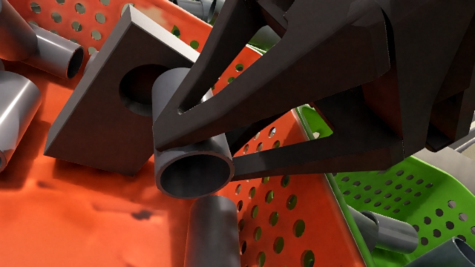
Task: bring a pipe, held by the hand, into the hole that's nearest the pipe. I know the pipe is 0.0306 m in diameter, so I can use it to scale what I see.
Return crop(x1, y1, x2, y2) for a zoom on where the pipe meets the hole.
crop(60, 0, 290, 230)
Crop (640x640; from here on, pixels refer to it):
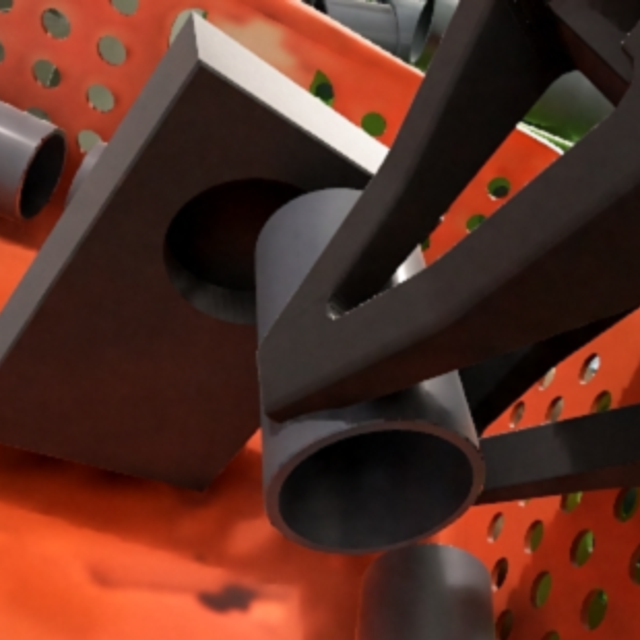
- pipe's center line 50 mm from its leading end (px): (374, 465)
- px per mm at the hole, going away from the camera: 4.4
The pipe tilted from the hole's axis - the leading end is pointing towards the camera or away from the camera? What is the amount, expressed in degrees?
towards, 1°
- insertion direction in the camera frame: [-0.32, -0.67, 0.67]
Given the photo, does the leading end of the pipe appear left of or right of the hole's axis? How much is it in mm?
right, 14.6 mm
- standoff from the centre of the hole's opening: 5.9 mm
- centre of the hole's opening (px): (258, 256)
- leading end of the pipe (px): (339, 259)
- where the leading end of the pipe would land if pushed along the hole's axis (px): (334, 241)
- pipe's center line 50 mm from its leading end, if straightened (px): (402, 456)
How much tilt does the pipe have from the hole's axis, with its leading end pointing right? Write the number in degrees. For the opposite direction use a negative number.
5
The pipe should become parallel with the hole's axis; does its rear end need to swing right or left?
right
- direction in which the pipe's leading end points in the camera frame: [-0.24, -0.70, 0.68]
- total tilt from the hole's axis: 5°
